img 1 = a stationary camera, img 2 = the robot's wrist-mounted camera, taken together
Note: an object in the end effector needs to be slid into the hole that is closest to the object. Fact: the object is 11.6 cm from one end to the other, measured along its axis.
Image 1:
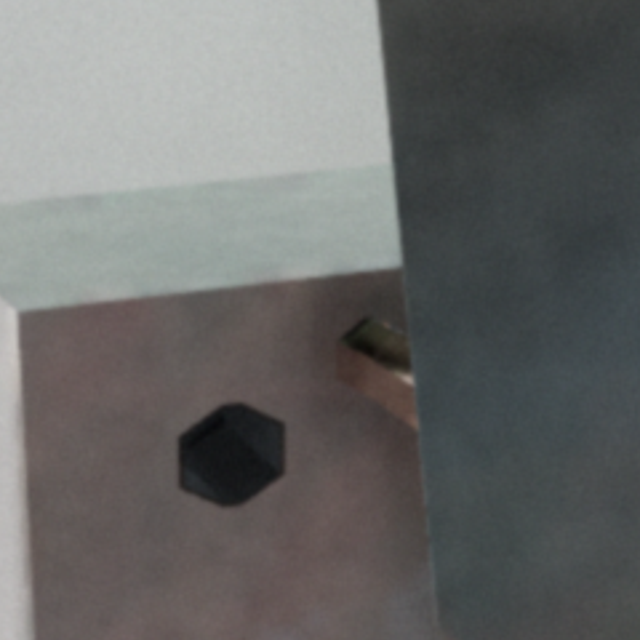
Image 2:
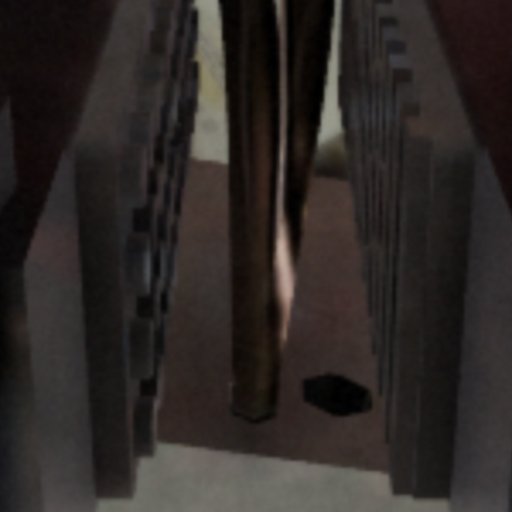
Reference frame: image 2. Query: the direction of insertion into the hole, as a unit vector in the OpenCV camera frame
[-0.15, 0.93, 0.33]
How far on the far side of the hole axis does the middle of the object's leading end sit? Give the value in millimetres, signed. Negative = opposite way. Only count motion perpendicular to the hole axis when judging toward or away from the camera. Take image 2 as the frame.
-7.5
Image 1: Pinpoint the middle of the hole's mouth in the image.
(232, 455)
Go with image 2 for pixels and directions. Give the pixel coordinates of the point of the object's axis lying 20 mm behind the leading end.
(260, 234)
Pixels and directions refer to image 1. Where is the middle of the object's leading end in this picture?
(367, 354)
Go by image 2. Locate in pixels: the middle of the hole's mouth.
(336, 394)
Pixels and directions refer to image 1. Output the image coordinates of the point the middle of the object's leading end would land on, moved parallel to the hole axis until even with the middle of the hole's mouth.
(359, 349)
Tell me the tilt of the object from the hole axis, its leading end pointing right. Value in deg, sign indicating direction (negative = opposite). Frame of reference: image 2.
7
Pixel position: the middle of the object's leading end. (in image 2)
(254, 408)
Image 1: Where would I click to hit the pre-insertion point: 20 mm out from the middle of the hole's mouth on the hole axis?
(345, 555)
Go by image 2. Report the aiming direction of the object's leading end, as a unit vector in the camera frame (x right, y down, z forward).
[-0.03, 0.94, 0.33]
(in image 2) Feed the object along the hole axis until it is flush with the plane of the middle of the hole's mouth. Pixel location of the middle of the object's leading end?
(251, 420)
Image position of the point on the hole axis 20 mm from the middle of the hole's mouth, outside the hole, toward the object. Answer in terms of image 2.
(371, 232)
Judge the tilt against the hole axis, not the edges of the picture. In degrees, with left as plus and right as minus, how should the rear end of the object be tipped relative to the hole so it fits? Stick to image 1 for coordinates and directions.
+7°
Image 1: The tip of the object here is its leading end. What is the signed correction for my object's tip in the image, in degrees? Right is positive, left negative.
7°
